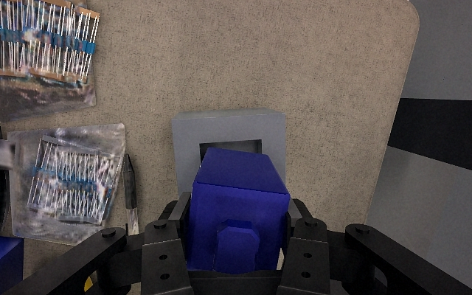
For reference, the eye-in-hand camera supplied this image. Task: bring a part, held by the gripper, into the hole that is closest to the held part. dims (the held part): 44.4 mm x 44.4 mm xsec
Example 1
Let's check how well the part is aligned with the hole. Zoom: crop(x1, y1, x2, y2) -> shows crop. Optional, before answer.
crop(150, 85, 360, 295)
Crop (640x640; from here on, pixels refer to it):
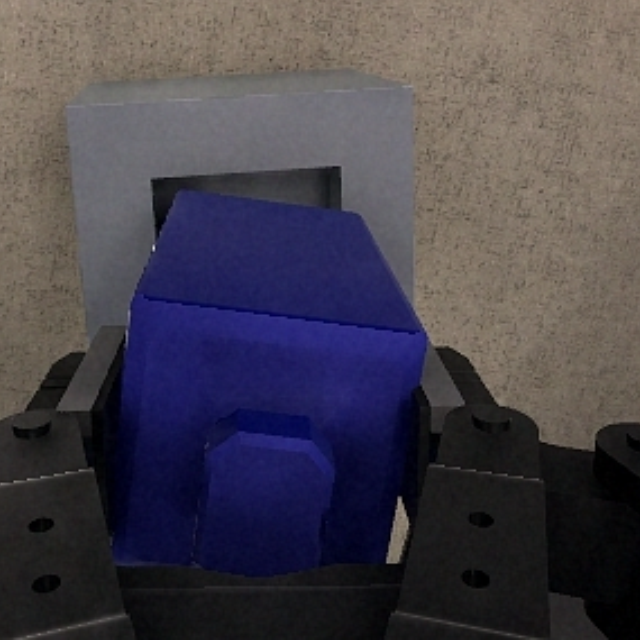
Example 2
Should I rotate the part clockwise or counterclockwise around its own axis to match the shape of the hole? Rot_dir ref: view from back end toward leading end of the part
counterclockwise
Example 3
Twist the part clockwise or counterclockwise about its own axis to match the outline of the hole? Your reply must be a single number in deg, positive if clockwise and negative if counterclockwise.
-10.8
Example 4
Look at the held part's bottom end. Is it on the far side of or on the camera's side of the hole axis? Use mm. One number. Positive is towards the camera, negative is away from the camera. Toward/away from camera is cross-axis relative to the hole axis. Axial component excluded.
-1
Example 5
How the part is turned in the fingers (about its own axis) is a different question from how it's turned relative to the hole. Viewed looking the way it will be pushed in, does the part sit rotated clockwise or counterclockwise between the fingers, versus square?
clockwise
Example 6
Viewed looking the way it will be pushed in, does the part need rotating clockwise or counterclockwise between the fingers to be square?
counterclockwise
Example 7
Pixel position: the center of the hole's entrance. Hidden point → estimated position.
(251, 263)
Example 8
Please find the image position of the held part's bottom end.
(257, 288)
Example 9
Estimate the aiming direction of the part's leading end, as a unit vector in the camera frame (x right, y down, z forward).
[-0.01, -0.20, 0.98]
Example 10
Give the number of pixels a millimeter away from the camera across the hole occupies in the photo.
3.6
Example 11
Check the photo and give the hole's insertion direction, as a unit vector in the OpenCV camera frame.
[-0.12, -0.20, 0.97]
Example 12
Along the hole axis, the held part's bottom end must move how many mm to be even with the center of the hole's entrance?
18 mm
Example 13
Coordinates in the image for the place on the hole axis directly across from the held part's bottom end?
(259, 284)
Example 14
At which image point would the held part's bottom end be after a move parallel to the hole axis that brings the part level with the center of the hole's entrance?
(249, 267)
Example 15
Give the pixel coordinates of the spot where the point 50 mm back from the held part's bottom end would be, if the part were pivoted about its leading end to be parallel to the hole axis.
(288, 374)
